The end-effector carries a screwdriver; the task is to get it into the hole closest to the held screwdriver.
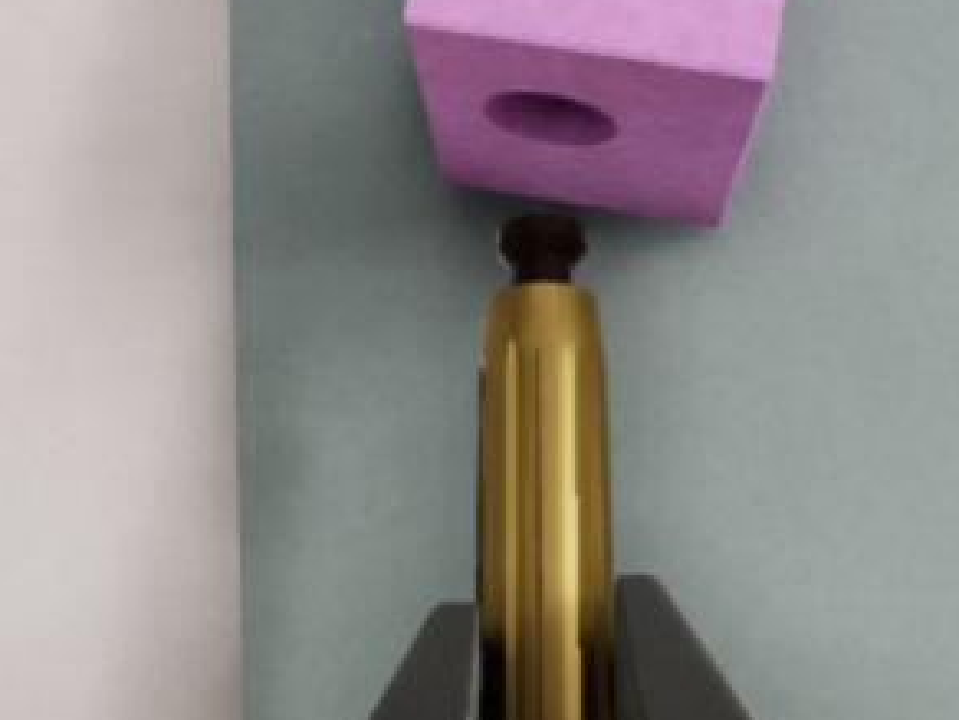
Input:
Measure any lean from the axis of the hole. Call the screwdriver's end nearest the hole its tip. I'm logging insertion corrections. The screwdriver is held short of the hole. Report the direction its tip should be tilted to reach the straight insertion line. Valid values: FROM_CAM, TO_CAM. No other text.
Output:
TO_CAM

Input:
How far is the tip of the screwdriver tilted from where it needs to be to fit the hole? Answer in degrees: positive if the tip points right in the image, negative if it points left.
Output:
-10°

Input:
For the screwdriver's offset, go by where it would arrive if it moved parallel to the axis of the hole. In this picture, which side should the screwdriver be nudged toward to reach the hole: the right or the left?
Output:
It should be nudged toward the left.

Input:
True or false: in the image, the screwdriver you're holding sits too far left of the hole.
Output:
False

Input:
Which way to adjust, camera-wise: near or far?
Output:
Far.

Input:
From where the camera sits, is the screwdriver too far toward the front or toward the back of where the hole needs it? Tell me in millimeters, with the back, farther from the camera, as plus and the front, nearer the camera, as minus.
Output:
-4.8 mm
